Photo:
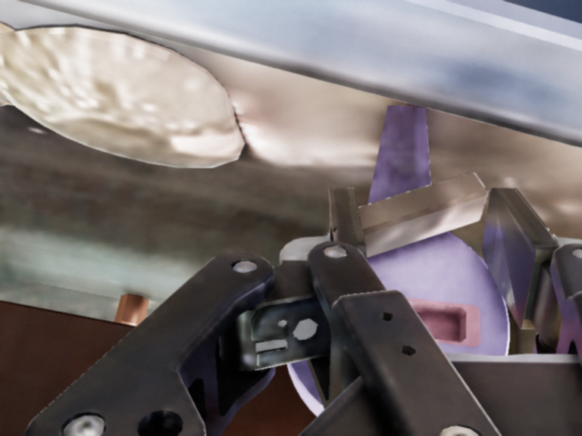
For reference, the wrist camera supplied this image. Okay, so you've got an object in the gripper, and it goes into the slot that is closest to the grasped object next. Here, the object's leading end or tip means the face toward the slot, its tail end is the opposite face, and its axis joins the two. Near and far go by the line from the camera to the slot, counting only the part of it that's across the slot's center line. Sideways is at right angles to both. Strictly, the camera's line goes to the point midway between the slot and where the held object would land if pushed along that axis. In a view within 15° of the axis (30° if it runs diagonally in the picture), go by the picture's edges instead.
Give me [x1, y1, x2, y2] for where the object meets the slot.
[210, 70, 570, 430]
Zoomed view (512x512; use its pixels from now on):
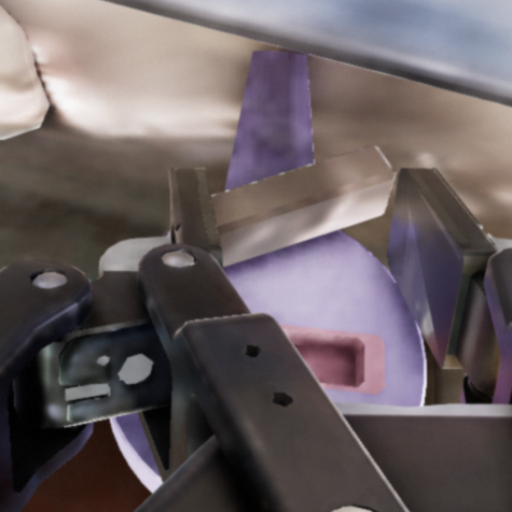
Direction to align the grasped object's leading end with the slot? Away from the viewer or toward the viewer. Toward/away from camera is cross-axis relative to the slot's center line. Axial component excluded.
Toward
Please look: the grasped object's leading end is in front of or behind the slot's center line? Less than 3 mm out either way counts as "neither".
Behind
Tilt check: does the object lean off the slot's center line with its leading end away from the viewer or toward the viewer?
Toward
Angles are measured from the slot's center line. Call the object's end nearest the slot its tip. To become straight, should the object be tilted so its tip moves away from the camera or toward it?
It should be tilted so its tip moves away from the camera.
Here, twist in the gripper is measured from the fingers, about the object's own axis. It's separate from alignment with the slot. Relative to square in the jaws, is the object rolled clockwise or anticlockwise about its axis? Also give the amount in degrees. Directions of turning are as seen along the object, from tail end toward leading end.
Anticlockwise, 21°
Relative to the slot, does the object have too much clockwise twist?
No.
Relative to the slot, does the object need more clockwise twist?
Yes.
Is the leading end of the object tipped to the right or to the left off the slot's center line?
Right
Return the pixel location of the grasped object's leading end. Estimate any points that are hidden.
(291, 227)
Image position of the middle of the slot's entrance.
(260, 351)
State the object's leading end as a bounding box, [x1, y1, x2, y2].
[194, 183, 387, 274]
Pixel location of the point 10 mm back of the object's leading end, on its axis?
(297, 197)
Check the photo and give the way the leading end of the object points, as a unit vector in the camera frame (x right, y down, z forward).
[0.04, 0.58, 0.81]
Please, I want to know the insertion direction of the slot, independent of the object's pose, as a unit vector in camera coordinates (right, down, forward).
[0.05, 0.44, 0.90]
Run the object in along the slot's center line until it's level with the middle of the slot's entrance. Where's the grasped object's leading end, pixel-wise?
(289, 234)
